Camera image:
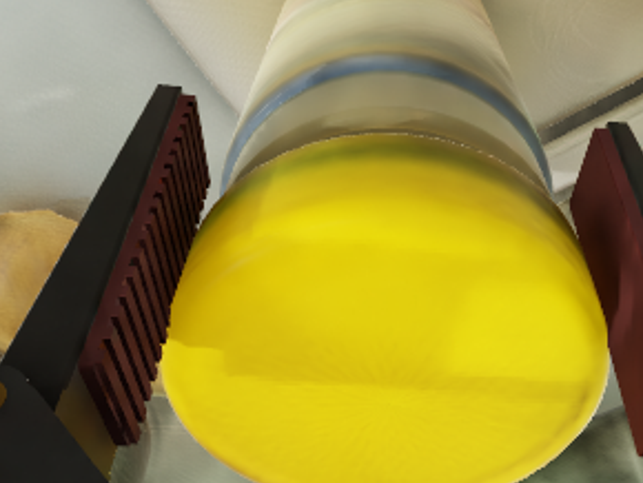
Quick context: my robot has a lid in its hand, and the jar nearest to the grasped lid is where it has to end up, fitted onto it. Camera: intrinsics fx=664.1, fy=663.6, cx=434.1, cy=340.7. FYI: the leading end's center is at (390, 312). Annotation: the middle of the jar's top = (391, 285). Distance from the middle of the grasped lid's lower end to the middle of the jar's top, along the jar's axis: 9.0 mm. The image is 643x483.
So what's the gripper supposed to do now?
Tilt the lid's back end 4.2 deg toward the viewer, pivoting on its leading end. Shift the lid 1.2 mm toward the viewer. Then guide it straight on.
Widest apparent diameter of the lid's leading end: 401 px
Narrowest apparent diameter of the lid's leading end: 298 px
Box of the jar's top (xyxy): [208, 114, 568, 406]
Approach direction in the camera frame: [-0.06, -0.66, 0.75]
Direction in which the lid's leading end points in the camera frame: [-0.05, -0.71, 0.70]
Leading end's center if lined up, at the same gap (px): (391, 308)
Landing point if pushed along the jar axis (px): (389, 289)
